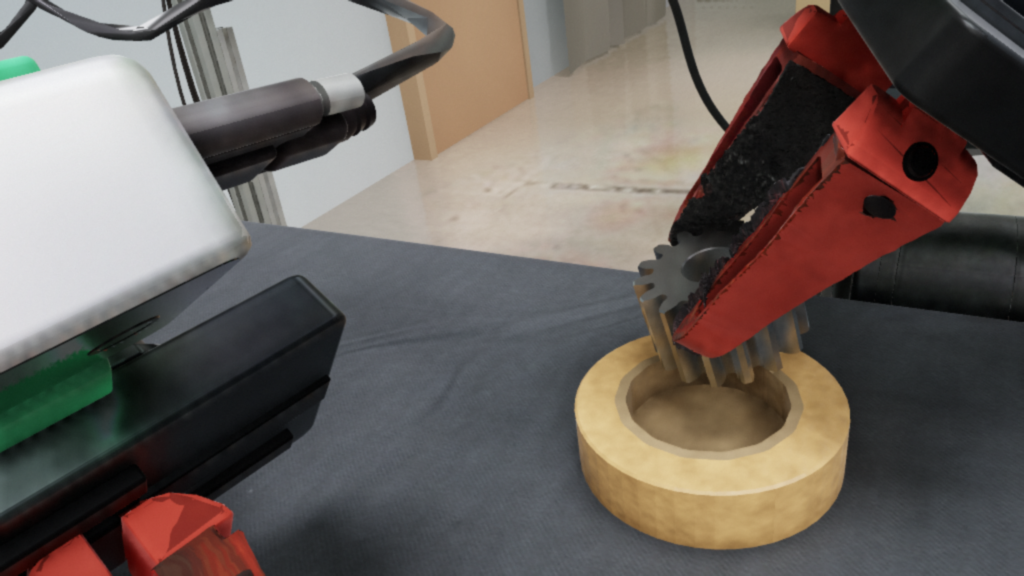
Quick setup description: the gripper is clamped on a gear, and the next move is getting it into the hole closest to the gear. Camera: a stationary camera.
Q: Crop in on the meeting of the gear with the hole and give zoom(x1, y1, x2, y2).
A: zoom(500, 110, 900, 510)
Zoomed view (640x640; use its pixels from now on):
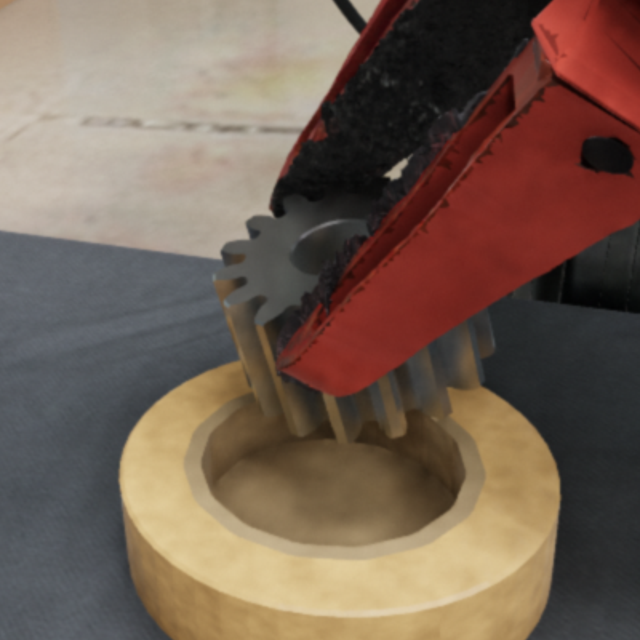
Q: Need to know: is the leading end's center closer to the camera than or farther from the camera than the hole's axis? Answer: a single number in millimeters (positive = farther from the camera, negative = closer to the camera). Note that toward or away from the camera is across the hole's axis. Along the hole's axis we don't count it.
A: 16
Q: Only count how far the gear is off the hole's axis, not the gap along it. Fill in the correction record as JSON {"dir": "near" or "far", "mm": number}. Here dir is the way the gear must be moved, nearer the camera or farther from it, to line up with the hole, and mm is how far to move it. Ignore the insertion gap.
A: {"dir": "near", "mm": 16}
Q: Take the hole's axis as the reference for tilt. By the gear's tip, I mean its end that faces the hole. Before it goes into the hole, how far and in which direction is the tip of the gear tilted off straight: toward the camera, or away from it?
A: 7° away from the camera
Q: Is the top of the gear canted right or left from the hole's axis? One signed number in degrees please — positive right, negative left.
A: -12
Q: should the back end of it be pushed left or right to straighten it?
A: right
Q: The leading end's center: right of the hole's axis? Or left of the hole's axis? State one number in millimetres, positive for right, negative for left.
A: 6
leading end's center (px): [367, 360]
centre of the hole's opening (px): [329, 460]
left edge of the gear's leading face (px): [249, 376]
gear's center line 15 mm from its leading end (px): [349, 294]
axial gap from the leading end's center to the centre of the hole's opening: 10 mm
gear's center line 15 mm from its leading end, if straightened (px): [368, 287]
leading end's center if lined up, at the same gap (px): [329, 412]
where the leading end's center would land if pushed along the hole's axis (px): [367, 407]
